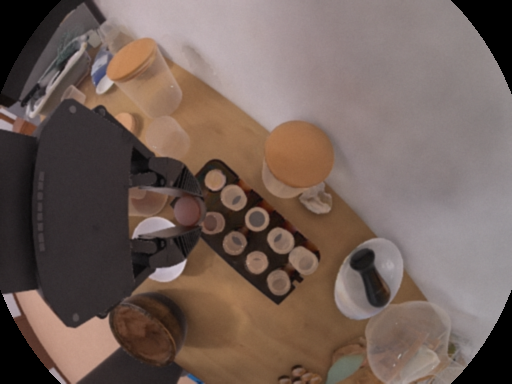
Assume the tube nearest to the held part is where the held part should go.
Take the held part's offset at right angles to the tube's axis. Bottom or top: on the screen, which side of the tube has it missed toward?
top
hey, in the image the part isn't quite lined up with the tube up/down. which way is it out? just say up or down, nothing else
up
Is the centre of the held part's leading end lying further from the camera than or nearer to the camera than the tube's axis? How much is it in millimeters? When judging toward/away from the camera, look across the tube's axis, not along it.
Further, 7 mm
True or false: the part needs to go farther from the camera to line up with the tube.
False
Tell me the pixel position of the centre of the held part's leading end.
(192, 210)
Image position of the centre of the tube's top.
(208, 223)
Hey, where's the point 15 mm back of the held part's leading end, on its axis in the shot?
(186, 211)
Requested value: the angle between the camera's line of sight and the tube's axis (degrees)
14.6°
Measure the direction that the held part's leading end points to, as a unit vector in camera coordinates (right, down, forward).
[0.08, 0.06, 0.99]
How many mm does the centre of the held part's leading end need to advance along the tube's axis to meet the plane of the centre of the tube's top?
Can't tell exactly when looking along the axis: about 32 to 56 mm. A side view would help.
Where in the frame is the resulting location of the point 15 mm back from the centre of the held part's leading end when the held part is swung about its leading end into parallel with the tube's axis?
(187, 210)
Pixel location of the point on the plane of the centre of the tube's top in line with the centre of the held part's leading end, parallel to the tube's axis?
(203, 212)
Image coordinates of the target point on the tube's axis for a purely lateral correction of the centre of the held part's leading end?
(199, 223)
